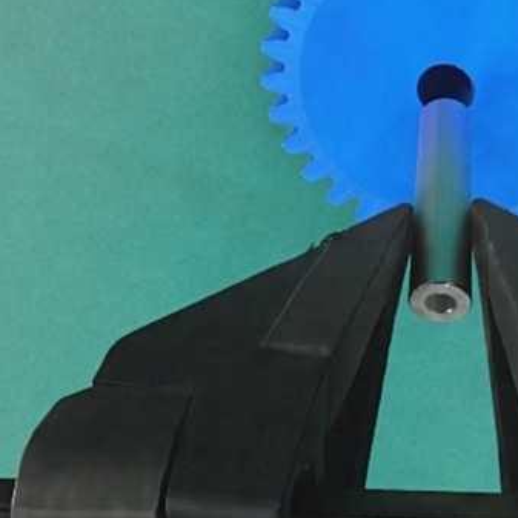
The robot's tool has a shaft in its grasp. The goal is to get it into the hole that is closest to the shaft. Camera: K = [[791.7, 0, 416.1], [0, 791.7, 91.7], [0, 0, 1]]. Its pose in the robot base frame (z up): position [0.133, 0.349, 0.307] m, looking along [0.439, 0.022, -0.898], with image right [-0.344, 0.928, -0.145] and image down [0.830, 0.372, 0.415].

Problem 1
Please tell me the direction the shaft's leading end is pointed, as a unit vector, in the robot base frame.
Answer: [-0.19, -0.17, -0.97]
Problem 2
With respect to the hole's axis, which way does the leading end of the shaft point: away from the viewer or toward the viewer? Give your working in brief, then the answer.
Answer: Leading end at [445, 117]
50 mm back along its center line: [440, 288]
If it were straight, that would be at [414, 239]
The difference has a component of 46.8 px away from the viewer
At about 4.36 px/mm, that's 46.8 / 4.36 = 10.7 mm
Its back end leans asin(10.7 / 50) = 12° that way, so its leading end points toward the viewer
Answer: toward
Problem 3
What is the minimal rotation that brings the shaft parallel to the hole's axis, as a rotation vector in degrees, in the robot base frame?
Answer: [10, -11, 0]
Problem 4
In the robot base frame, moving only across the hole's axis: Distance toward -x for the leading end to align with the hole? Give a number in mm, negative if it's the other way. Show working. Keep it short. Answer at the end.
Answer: Move to the right ≈ -1.7 mm, along [-0.14, 0.99, 0.00]
Move away from the viewer ≈ 0.0 mm, along [0.99, 0.14, 0.00]
x: -1.7 × -0.14 + 0.0 × 0.99 = 0.2 mm
Answer: -0.2
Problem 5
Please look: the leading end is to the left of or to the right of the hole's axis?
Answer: right
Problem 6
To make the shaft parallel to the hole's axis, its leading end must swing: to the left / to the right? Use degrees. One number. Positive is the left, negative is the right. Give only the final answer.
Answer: -8
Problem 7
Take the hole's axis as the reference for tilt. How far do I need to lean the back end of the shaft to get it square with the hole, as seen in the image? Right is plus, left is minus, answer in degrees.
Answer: -8°
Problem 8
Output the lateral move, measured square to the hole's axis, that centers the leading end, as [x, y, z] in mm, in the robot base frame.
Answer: [0.2, -1.7, 0.0]
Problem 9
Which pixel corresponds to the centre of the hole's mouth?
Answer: [445, 90]
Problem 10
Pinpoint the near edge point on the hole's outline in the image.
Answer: [451, 66]
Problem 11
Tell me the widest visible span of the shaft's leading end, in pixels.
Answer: 51
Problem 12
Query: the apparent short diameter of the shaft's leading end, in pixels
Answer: 38
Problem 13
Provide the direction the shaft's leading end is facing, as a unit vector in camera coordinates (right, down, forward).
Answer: [0.05, -0.62, 0.78]
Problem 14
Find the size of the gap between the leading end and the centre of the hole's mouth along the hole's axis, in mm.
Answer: 14.3
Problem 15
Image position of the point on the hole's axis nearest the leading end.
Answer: [438, 115]
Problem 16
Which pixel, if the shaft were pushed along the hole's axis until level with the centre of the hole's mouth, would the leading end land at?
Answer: [452, 92]
